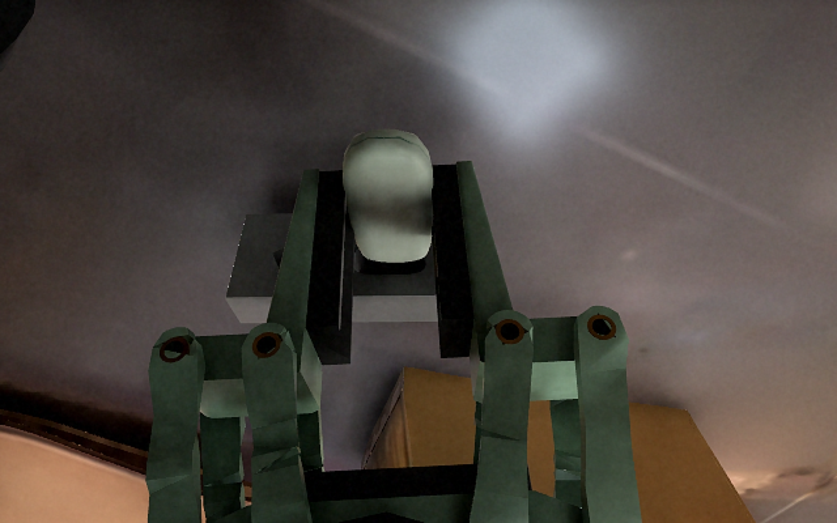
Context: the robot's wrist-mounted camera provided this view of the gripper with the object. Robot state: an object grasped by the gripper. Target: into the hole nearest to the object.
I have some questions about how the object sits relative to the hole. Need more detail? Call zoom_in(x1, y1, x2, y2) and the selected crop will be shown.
zoom_in(230, 80, 530, 380)
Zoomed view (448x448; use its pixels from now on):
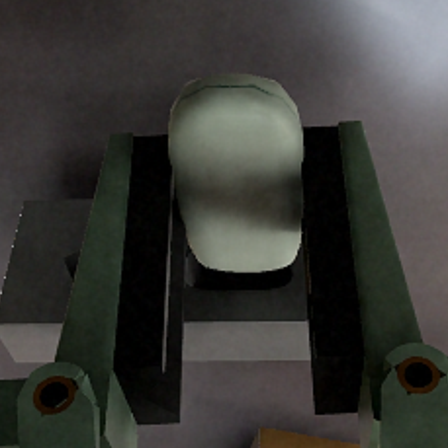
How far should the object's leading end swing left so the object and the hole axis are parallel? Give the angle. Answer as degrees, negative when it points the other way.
0
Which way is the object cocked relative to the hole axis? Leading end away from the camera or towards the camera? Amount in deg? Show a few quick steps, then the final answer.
If it were straight, the object would be seen about 35° from end-on
It's seen about 31° from end-on
Its rear end leans 35 - 31 = 4° towards the camera, so its leading end points away from the camera
Answer: 4° away
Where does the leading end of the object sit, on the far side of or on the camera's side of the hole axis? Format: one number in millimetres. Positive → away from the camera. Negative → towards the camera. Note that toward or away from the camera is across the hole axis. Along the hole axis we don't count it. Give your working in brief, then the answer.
Leading end at (248, 265), hole at (238, 267)
Gap along the axis ≈ 6.6 mm
Pushed straight in, it lands at (249, 280)
Its miss has a component of 14.9 px towards the camera
Scale that way ≈ 3.45 px/mm
Offset = 14.9 / 3.45 = 4.3 mm
Answer: -4.3
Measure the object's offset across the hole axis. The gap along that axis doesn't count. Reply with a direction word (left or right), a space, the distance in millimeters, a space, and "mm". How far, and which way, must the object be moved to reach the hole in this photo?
left 2.2 mm
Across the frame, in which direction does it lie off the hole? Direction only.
right
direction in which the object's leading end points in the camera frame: [0.01, 0.51, 0.86]
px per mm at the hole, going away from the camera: 3.4
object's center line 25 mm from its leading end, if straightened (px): (240, 194)
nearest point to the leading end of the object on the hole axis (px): (236, 251)
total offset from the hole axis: 4.8 mm
